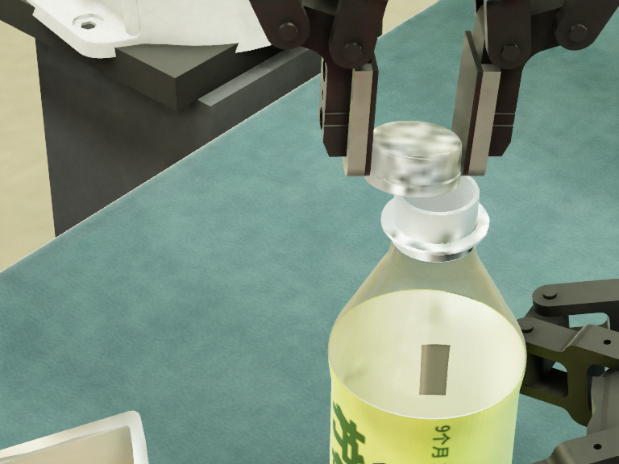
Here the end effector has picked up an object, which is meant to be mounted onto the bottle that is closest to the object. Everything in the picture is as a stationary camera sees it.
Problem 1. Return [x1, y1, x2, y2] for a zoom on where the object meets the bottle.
[320, 100, 530, 310]
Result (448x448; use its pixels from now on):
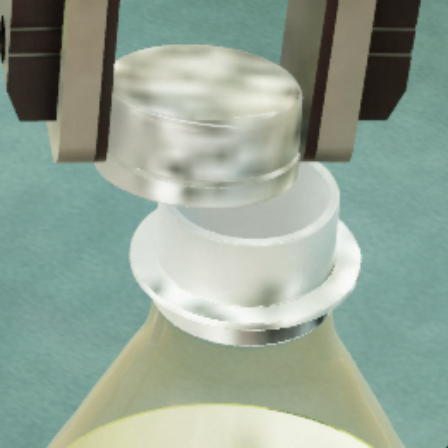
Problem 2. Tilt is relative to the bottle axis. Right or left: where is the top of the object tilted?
right
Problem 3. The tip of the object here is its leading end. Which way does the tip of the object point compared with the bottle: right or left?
Left
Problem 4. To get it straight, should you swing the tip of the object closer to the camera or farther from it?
farther
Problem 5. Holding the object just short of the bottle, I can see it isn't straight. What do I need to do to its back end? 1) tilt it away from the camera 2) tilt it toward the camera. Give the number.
2
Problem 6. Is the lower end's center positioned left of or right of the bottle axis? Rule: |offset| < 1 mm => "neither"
Left
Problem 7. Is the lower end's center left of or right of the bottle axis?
Left
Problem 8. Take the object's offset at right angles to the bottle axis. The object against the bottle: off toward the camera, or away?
toward the camera
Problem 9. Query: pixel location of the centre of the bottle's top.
[249, 190]
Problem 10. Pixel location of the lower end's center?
[195, 164]
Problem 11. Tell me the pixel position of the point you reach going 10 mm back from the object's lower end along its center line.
[201, 97]
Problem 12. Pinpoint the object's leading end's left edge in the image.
[93, 156]
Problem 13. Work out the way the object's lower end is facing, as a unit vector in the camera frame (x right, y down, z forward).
[-0.05, 0.89, 0.45]
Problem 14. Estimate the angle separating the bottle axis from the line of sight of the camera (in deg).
54.7 degrees
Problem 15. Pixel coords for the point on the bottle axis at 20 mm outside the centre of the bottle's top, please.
[255, 68]
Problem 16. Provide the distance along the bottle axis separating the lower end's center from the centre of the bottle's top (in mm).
5 mm
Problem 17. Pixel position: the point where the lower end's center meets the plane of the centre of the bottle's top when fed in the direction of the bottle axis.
[194, 193]
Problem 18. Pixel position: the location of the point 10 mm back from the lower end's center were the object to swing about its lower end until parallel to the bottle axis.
[198, 103]
